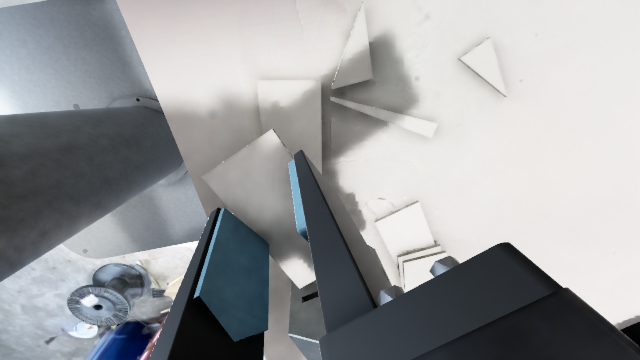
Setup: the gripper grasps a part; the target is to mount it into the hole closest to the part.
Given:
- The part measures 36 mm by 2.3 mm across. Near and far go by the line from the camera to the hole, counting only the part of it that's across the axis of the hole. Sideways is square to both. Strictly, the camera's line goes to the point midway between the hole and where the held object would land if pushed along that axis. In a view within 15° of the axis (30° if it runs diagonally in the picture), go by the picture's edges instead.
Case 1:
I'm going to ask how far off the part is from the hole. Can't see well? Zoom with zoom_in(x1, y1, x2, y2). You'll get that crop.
zoom_in(170, 40, 460, 330)
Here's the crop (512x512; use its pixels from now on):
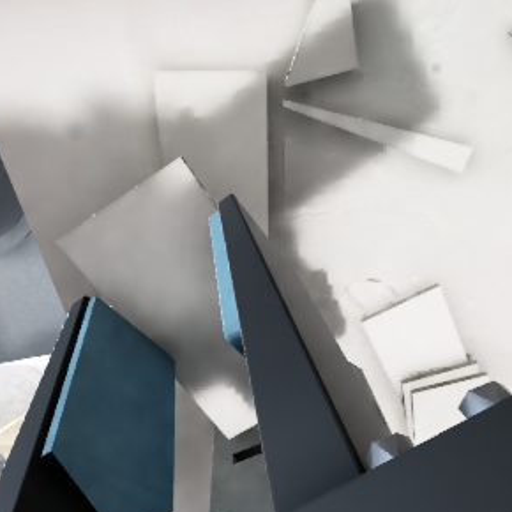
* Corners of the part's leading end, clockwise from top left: (228, 433), (334, 374), (336, 379), (228, 439)
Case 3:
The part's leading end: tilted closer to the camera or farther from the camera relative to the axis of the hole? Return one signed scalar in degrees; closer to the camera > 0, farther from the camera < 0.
+5
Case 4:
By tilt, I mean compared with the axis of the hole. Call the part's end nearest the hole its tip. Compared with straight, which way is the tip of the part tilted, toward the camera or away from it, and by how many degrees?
Toward the camera, 5°
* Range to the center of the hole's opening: 12.5 cm
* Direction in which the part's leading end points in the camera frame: [0.54, 0.79, 0.30]
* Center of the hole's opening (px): (292, 435)
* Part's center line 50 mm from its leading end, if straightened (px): (199, 262)
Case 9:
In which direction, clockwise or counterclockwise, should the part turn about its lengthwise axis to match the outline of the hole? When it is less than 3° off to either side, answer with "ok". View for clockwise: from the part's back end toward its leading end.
ok
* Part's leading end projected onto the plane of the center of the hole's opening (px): (290, 424)
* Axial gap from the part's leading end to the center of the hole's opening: 7.0 mm
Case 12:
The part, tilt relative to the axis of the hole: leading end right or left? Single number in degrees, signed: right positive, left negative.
+7
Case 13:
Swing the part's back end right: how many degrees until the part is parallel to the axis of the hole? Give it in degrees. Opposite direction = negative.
+7
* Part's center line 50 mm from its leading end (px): (175, 272)
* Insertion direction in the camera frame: [0.41, 0.84, 0.36]
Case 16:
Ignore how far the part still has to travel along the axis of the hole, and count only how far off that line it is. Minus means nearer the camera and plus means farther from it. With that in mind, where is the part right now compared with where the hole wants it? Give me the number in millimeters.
+4.0 mm
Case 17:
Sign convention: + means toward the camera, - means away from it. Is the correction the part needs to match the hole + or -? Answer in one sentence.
The correction is +.
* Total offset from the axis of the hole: 4.1 mm
